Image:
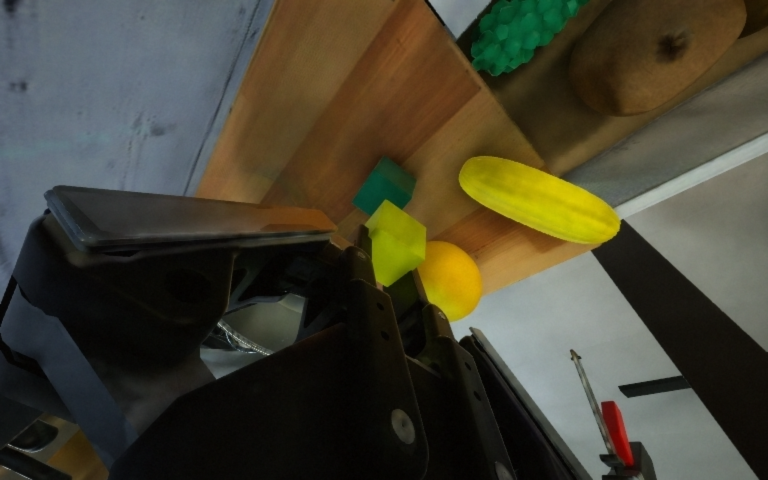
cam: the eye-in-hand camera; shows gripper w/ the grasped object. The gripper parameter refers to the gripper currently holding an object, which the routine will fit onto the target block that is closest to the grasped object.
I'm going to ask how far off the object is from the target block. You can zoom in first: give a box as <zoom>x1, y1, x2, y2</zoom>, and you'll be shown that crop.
<zoom>310, 110, 490, 290</zoom>
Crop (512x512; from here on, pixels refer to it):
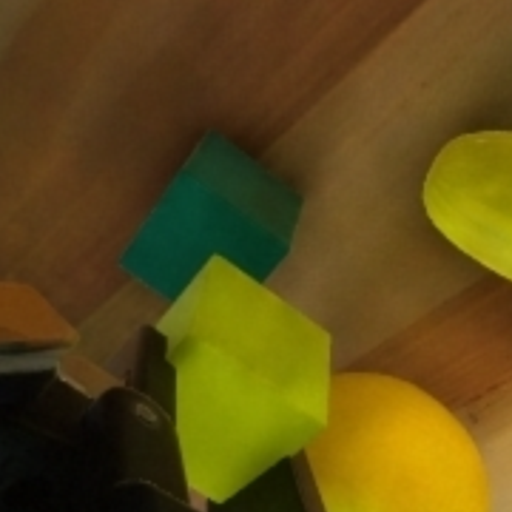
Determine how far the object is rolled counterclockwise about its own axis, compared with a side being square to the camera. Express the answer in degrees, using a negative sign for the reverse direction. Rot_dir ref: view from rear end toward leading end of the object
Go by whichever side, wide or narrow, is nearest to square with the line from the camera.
-25
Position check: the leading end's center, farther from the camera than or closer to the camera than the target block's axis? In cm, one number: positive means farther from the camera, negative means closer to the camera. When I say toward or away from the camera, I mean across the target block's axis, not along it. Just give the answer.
0.40
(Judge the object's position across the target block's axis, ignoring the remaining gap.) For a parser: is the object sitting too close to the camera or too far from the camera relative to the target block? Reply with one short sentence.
It is too far from the camera.
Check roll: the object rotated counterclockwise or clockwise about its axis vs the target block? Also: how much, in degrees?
1° clockwise
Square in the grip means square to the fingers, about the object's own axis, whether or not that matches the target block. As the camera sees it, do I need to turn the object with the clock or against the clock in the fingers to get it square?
with
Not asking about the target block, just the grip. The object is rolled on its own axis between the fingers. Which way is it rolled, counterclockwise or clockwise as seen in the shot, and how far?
Counterclockwise, 5°
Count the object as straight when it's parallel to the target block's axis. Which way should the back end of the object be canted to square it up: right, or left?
It should be canted left.
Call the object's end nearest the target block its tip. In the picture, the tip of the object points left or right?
left
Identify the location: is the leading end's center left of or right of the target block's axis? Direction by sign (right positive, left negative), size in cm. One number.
1.34
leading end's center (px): (232, 339)
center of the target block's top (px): (200, 258)
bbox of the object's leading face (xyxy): [138, 250, 333, 416]
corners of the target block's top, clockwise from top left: (180, 168), (292, 251), (217, 337), (114, 265)
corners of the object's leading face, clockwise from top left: (216, 250), (333, 333), (247, 416), (138, 345)
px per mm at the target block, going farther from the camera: 3.9
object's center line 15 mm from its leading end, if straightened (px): (217, 382)
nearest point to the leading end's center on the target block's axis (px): (179, 299)
